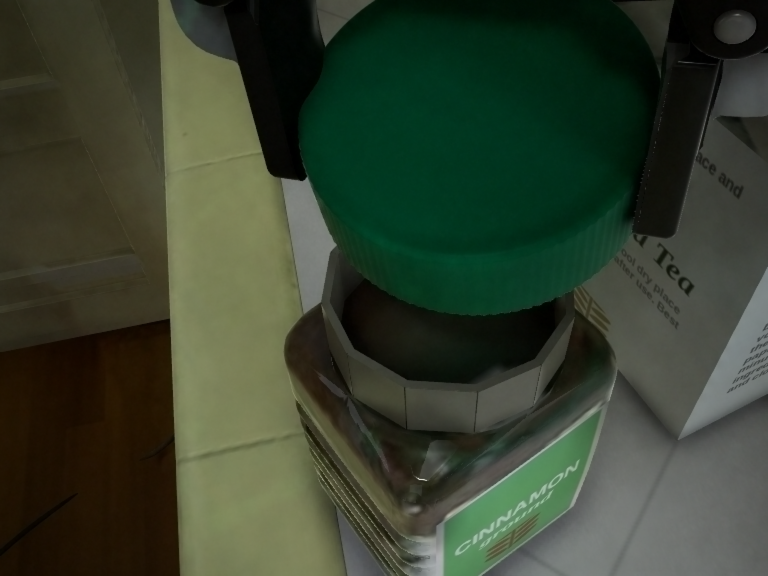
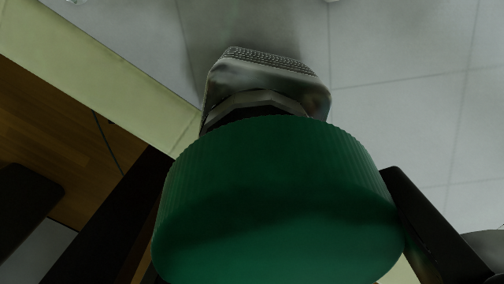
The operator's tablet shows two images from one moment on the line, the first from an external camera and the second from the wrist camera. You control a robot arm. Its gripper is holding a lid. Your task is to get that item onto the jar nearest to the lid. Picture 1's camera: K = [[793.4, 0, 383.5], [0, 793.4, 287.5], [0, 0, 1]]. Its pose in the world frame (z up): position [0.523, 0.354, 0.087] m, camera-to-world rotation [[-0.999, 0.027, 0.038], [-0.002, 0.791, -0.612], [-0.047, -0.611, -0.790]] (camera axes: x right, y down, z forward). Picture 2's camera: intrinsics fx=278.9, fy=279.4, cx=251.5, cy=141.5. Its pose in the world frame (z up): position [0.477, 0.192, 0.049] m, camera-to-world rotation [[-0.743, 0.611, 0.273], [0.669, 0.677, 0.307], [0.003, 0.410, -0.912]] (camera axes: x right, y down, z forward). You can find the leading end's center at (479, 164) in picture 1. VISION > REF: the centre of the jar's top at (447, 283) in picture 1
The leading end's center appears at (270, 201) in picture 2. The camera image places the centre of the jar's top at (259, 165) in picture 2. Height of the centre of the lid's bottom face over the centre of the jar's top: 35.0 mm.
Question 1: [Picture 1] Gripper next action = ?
Tilt the lid's tail end 6 degrees to the right and 13 degrees away from the viewer, pivoting on its leading end. Move the lid 6 mm to the left and 4 mm toward the viewer. Then guide it straight on.
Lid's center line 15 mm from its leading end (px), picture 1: (473, 119)
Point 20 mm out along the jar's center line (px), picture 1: (448, 226)
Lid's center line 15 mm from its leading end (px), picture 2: (275, 243)
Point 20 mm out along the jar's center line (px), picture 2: (260, 190)
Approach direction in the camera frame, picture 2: [0.00, -0.41, 0.91]
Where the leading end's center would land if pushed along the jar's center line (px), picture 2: (265, 152)
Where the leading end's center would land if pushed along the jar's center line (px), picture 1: (472, 272)
